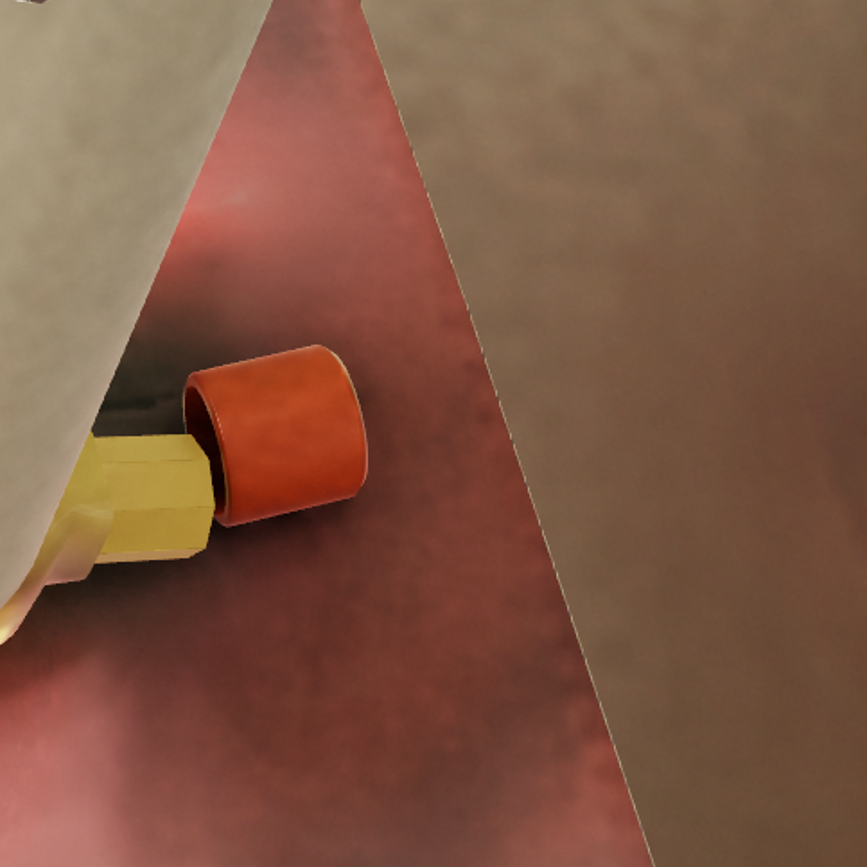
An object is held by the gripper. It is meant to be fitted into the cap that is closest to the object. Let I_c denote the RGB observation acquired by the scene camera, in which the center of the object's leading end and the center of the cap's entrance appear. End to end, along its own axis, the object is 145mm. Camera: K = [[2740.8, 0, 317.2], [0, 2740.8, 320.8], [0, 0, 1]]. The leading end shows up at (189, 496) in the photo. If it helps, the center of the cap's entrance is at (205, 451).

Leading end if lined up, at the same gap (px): (174, 458)
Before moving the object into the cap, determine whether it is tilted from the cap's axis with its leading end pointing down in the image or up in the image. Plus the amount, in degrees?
10 degrees down
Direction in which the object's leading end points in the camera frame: [0.89, -0.01, 0.45]
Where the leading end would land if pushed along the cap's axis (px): (219, 489)
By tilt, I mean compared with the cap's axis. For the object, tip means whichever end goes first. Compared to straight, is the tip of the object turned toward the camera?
No
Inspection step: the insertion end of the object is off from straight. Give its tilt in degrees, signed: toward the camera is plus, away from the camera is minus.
-12°
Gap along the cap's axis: 4.1 mm
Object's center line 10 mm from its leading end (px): (116, 499)
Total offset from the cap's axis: 6.1 mm
